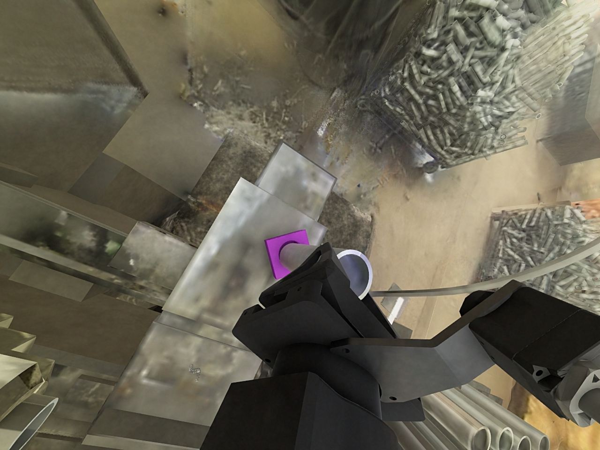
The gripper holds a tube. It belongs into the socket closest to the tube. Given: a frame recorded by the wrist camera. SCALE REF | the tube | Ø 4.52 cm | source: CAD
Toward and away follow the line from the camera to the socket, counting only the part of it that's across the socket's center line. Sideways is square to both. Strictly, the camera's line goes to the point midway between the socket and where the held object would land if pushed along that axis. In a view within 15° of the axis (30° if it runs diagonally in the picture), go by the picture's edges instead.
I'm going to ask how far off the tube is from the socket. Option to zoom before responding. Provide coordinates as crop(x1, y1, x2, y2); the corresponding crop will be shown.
crop(230, 210, 330, 310)
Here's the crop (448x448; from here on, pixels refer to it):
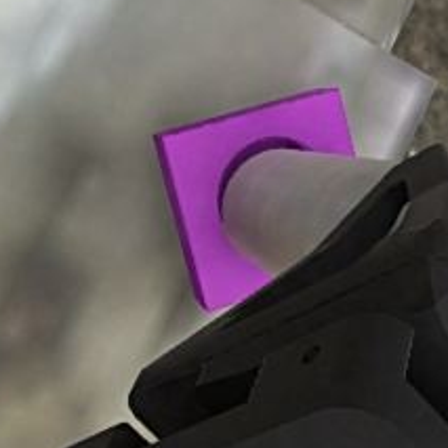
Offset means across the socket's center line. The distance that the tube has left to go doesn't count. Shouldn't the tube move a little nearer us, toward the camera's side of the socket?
Yes
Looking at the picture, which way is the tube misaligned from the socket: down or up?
Down
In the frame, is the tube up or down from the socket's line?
It's down from the line in the frame.
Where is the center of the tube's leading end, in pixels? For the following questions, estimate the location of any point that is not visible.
(280, 208)
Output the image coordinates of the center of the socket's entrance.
(276, 196)
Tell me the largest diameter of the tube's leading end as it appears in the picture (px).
121
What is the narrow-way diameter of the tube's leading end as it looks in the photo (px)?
113
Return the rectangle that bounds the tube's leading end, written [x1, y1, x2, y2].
[221, 148, 336, 269]
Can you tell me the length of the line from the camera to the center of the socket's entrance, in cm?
31.8 cm
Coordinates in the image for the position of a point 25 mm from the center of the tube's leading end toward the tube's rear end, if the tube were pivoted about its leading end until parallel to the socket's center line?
(300, 217)
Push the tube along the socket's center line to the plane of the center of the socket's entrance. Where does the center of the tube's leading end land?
(277, 207)
